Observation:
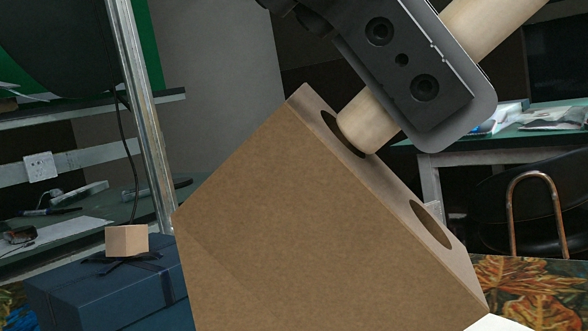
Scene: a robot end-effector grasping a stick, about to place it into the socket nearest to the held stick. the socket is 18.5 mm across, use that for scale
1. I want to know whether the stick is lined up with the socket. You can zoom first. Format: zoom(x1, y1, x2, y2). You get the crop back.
zoom(240, 10, 490, 260)
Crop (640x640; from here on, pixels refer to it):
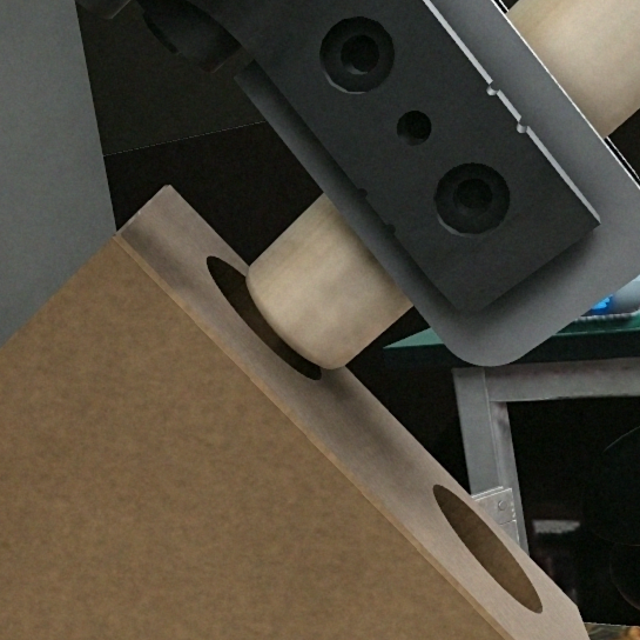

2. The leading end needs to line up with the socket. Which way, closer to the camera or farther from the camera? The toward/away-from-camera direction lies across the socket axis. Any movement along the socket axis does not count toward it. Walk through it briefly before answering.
Leading end at (289, 322), socket at (264, 317)
Gap along the axis ≈ 2.0 mm
Pushed straight in, it lands at (275, 334)
Its miss has a component of 3.5 px closer to the camera
Scale that way ≈ 1.83 px/mm
Offset = 3.5 / 1.83 = 1.9 mm
Answer: farther

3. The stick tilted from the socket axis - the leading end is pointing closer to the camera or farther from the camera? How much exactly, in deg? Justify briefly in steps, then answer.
If it were straight, the stick would be seen about 79° from end-on
It's seen about 73° from end-on
Its rear end leans 79 - 73 = 6° closer to the camera, so its leading end points farther from the camera
Answer: farther, 6°

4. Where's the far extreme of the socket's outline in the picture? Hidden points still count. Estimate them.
(276, 307)

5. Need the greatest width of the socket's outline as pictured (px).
166 px

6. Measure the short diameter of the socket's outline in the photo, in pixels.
34 px

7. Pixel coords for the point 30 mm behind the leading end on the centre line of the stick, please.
(501, 126)

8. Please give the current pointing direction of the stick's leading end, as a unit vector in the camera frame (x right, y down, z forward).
[-0.66, 0.63, 0.40]

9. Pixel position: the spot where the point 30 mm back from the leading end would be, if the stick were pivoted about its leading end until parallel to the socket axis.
(503, 127)
